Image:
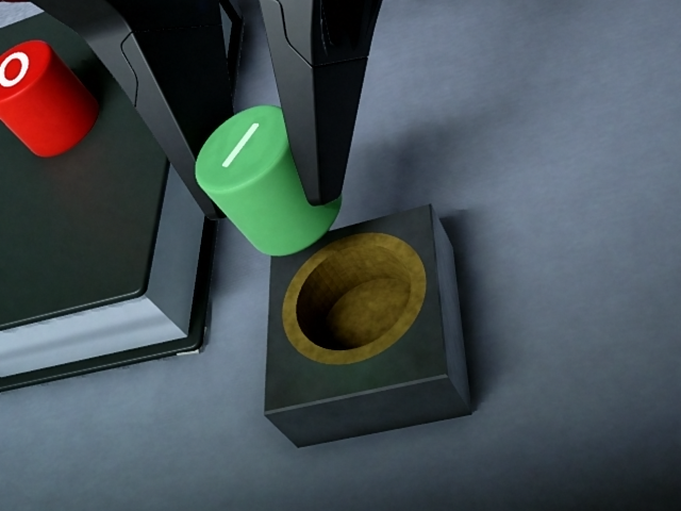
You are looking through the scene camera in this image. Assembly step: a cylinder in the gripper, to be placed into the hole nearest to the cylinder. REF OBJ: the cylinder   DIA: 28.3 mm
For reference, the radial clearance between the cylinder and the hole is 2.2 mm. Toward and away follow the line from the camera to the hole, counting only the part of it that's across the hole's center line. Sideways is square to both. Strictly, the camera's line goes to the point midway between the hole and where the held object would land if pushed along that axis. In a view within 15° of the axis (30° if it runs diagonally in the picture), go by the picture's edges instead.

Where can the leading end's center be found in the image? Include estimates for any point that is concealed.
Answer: (297, 214)
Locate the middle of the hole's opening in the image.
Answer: (352, 295)
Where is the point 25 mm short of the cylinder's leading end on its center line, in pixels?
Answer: (248, 154)
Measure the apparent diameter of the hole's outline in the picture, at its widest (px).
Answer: 124 px
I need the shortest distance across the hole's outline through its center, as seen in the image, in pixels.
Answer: 95 px
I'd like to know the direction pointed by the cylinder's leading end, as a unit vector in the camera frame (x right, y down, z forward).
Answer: [0.46, 0.57, 0.68]
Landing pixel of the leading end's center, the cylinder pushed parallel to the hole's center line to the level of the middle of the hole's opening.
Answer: (319, 246)
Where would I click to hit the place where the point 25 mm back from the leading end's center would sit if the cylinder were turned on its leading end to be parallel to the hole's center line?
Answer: (255, 154)
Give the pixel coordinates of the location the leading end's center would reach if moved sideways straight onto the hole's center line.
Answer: (330, 264)
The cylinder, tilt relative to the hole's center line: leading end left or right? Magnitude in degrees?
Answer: right, 3°
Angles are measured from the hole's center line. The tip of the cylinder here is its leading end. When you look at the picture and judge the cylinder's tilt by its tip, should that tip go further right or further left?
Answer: The tip should go further left.
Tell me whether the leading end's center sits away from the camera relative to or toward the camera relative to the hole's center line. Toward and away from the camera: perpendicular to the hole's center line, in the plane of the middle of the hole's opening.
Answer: away
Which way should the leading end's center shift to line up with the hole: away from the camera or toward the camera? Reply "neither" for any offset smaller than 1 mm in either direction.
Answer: toward
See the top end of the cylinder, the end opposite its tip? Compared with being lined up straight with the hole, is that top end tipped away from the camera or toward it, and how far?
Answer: Away from the camera, 5 degrees.
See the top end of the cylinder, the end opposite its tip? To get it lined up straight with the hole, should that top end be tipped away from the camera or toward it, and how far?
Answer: Toward the camera, 5 degrees.
